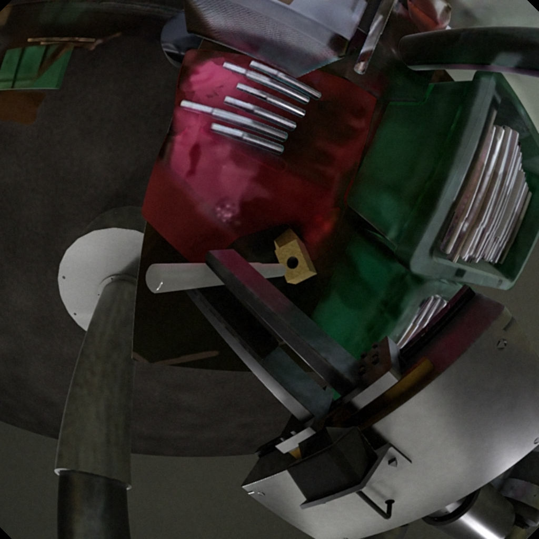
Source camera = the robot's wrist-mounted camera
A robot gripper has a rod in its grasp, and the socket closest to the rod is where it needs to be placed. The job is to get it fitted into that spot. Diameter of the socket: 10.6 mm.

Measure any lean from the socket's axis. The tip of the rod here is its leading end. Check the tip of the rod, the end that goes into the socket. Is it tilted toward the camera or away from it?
Away from it
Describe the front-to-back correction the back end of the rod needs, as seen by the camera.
Leaning away from the camera
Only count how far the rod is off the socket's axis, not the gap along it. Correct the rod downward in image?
No
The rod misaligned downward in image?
Yes
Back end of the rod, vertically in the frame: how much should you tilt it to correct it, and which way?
8°, up
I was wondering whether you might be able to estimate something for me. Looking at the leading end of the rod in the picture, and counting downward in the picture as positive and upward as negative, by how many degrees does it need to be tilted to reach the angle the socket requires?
+8°
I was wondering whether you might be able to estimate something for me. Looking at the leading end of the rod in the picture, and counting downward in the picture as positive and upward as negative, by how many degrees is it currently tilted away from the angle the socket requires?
-8°
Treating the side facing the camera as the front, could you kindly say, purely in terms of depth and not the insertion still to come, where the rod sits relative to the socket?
In front of it
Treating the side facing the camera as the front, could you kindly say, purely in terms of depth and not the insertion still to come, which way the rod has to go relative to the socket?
Toward the back
